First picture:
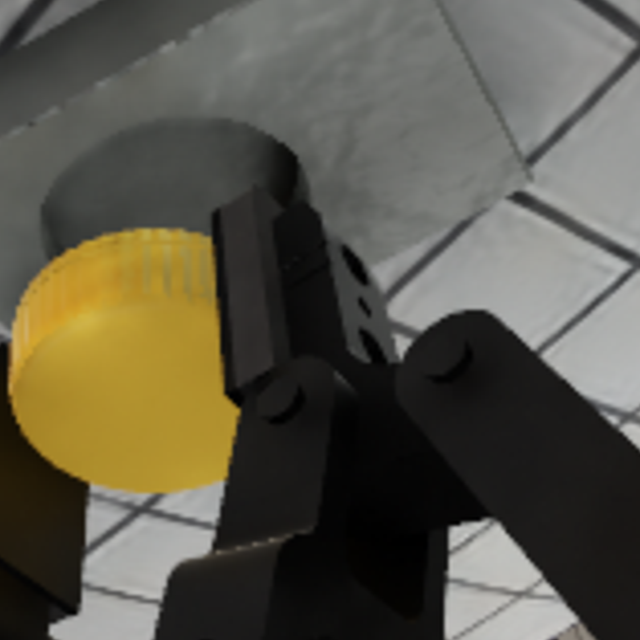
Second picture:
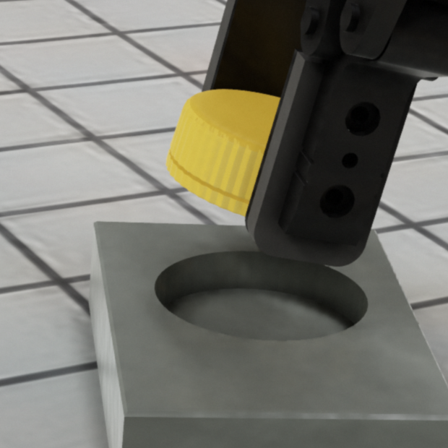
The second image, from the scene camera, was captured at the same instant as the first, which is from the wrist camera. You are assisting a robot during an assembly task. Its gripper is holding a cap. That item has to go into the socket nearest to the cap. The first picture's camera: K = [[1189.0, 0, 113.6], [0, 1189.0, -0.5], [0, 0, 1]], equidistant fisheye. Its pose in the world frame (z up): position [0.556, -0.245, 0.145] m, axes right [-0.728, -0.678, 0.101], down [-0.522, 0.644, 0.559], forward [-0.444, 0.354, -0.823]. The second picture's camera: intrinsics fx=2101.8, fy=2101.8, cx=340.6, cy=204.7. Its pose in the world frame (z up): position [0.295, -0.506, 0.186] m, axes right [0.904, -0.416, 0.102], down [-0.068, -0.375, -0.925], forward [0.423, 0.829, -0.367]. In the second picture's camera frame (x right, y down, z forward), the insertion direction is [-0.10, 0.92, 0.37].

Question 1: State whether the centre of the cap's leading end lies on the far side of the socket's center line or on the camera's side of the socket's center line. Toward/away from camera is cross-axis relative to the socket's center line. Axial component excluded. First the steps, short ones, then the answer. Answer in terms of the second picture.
The second picture: leading end at (264, 189), socket at (261, 293)
The first picture: leading end at (154, 338), socket at (176, 222)
Let g be the gap along the axis, d the offset away from the second picture's camera, and s the offset to the right in the second picture
s ≈ -1.4 mm
In the second picture it looks 20.2 mm out along the axis: 0.91 g + 0.41 d = 20.2
In the first picture it looks -6.3 mm across the axis (right is positive): -0.98 d - 0.21 s = -6.3
Solving: g = 19.2 mm, d = 6.7 mm
=> Far side
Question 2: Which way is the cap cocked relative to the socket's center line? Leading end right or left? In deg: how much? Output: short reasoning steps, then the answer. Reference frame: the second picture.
Leading end at (264, 189)
10 mm back along its center line: (278, 141)
If it were straight, that would be at (269, 141)
The difference has a component of 9.3 px right
At about 5.2 px/mm, that's 9.3 / 5.2 = 1.8 mm
Its rear end leans asin(1.8 / 10) = 10° that way, so its leading end points left
=> 10 degrees left
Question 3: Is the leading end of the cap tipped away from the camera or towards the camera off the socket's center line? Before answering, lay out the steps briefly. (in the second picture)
Leading end at (264, 189)
10 mm back along its center line: (278, 141)
If it were straight, that would be at (269, 141)
The difference has a component of 1.0 px away from the camera
At about 1.78 px/mm, that's 1.0 / 1.78 = 0.6 mm
Its rear end leans asin(0.6 / 10) = 3° that way, so its leading end points towards the camera
=> Towards
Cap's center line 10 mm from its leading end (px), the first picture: (154, 387)
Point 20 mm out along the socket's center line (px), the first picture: (196, 322)
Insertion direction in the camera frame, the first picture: [-0.10, -0.56, 0.82]
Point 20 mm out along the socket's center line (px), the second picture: (270, 198)
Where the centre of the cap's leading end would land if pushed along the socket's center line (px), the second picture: (255, 279)
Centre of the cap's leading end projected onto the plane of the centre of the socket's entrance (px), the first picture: (138, 242)
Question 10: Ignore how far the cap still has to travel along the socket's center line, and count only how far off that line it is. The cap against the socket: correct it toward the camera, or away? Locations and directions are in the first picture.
toward the camera
